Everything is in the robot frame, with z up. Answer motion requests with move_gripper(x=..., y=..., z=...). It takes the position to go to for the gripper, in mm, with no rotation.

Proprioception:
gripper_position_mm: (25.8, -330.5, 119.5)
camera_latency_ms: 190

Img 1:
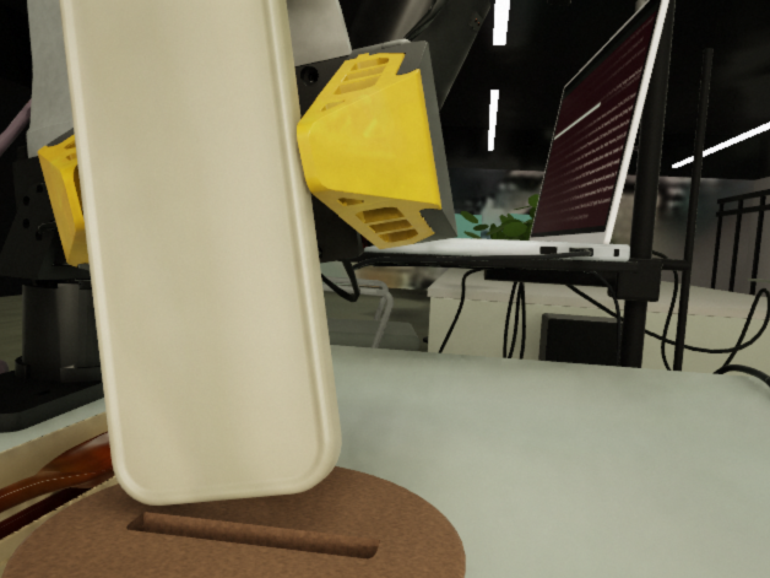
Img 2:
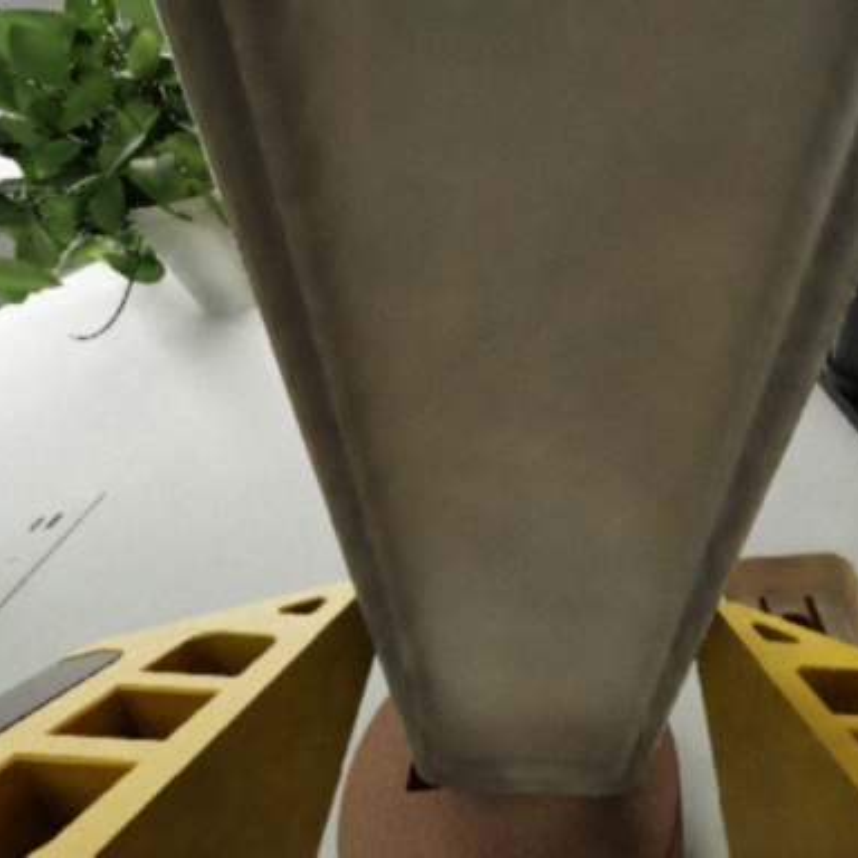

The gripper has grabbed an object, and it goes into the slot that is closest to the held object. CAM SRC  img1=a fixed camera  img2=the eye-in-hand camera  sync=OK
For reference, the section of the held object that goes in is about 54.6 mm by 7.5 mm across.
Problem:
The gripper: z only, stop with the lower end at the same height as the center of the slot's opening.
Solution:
move_gripper(x=25.8, y=-330.5, z=114.7)
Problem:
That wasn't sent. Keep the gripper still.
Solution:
move_gripper(x=25.8, y=-330.5, z=119.5)
